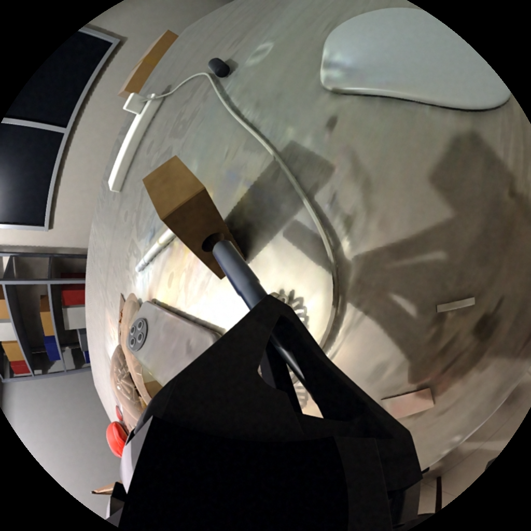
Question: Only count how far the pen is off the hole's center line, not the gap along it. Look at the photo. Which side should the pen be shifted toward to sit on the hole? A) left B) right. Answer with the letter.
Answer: A

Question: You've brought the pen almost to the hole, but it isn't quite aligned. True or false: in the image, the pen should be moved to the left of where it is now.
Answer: True

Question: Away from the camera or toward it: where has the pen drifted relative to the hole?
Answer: Away from it

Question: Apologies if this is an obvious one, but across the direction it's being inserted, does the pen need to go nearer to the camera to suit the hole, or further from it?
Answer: nearer

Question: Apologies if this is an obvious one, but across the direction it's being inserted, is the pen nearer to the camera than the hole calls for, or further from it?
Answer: further

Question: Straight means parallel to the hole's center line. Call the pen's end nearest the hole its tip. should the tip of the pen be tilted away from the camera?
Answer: no

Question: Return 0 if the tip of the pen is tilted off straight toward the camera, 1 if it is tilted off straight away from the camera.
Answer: 1

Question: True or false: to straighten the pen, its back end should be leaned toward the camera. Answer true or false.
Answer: false

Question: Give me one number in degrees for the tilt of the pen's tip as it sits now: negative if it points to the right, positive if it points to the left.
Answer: -3°

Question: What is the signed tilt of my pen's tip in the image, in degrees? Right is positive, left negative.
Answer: 3°
